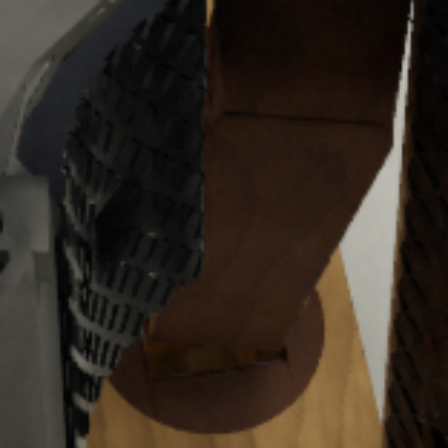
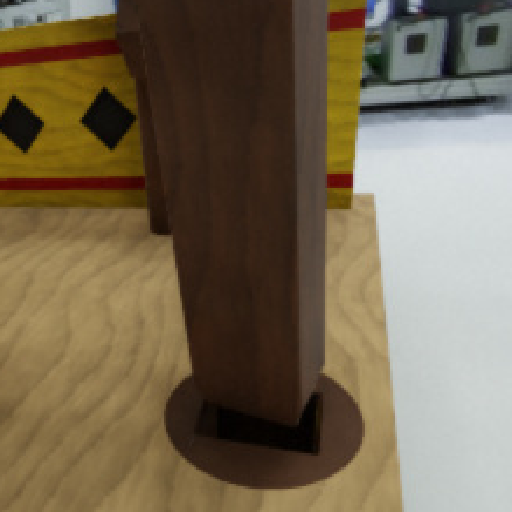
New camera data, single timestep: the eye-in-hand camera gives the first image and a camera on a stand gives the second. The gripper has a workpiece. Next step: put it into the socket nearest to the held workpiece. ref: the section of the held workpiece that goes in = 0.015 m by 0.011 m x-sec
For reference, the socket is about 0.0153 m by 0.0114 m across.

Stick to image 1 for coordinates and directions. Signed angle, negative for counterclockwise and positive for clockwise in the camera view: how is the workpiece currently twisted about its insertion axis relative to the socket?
12°

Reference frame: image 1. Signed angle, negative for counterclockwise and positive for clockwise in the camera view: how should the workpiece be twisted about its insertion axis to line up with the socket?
-12°

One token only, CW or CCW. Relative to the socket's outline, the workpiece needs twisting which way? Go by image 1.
CCW

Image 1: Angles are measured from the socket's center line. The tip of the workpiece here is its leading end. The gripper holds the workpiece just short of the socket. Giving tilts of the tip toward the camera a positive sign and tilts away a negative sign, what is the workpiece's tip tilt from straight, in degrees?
-5°
